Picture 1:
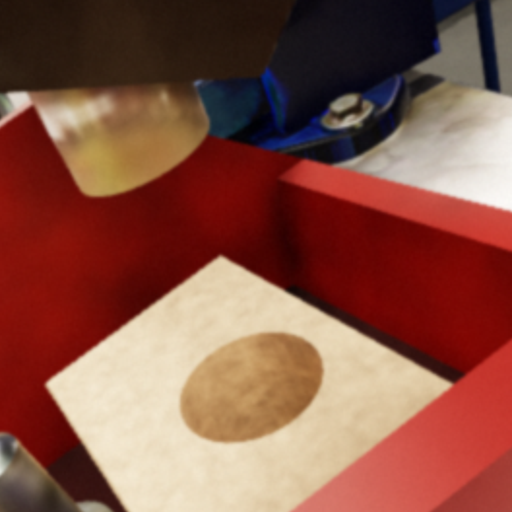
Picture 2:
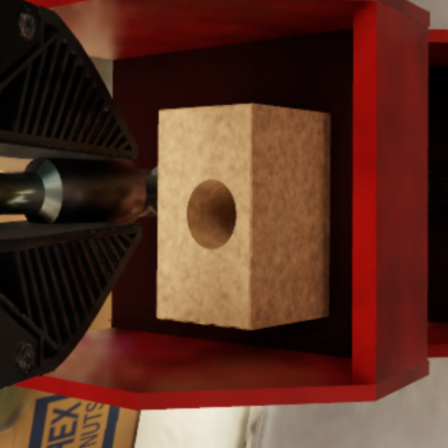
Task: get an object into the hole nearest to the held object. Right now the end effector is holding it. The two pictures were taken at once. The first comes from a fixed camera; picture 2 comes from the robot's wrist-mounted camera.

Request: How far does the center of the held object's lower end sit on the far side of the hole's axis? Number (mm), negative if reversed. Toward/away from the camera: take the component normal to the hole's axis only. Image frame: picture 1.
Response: 6.2
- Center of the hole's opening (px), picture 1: (248,384)
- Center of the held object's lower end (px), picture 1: (142,152)
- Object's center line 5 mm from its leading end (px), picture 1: (121,108)
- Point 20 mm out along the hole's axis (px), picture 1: (184,256)
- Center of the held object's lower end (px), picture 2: (124,191)
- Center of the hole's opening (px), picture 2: (211,214)
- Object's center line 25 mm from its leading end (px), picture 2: (26,193)
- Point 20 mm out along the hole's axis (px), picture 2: (150,215)
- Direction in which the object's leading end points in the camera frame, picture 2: [0.54, -0.01, 0.84]
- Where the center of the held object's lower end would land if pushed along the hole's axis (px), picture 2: (218,192)
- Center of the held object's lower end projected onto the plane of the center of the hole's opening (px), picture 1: (239,353)
